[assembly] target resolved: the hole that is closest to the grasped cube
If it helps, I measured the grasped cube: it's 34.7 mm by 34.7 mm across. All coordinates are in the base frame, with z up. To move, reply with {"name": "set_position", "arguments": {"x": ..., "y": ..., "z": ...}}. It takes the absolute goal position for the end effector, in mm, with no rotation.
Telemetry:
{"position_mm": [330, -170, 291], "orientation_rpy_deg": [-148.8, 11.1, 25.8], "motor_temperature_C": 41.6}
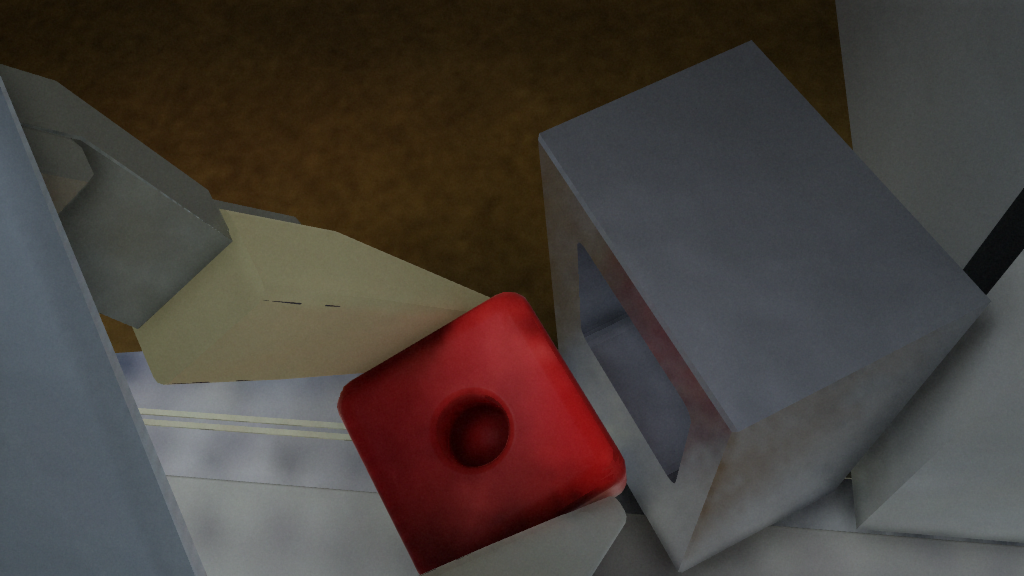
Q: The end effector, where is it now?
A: [330, -170, 291]
